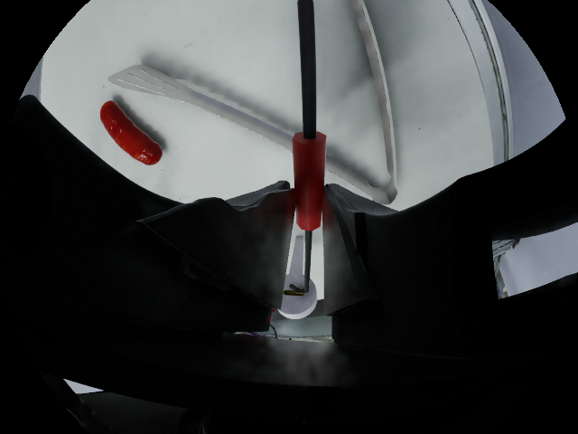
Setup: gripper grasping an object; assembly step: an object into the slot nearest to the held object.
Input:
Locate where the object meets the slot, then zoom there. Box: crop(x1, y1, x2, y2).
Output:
crop(260, 230, 360, 330)
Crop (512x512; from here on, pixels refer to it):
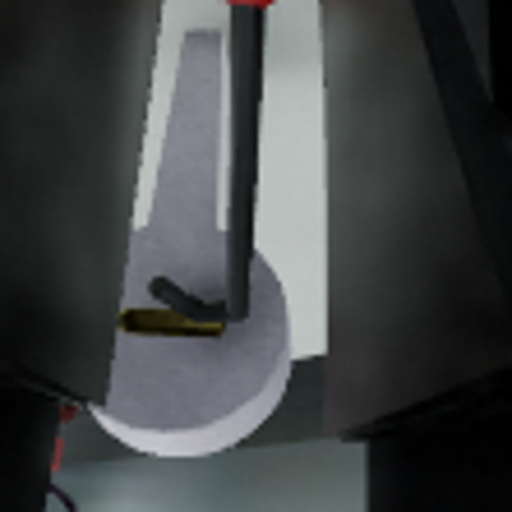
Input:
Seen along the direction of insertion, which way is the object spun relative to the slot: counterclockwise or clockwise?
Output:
It's spun clockwise.
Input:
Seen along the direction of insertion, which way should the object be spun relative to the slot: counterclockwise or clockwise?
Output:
It should be spun counterclockwise.
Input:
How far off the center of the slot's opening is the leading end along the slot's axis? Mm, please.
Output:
Hard to tell at this size: probably 0 to 20 mm. A closer look would help.
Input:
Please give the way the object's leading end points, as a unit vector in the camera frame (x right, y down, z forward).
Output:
[0.06, 0.69, 0.72]
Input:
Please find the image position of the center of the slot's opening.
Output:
[170, 322]
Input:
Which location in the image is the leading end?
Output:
[201, 316]
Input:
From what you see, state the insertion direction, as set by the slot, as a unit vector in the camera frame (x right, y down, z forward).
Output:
[0.16, 0.67, 0.73]
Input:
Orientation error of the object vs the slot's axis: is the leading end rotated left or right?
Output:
Left
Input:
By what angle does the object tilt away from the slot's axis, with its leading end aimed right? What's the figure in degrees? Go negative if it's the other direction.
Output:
-6
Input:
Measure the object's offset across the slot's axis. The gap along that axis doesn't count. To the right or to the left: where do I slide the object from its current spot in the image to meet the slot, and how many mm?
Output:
To the left, 6.6 mm
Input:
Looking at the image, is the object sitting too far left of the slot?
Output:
No
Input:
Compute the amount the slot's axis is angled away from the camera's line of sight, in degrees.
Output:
22 degrees
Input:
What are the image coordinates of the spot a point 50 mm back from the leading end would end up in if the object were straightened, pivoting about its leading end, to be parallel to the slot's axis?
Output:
[166, 212]
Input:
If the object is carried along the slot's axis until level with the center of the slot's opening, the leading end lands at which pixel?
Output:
[203, 323]
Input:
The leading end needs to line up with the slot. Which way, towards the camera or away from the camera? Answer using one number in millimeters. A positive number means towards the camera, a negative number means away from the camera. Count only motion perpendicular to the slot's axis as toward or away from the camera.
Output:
-2.9
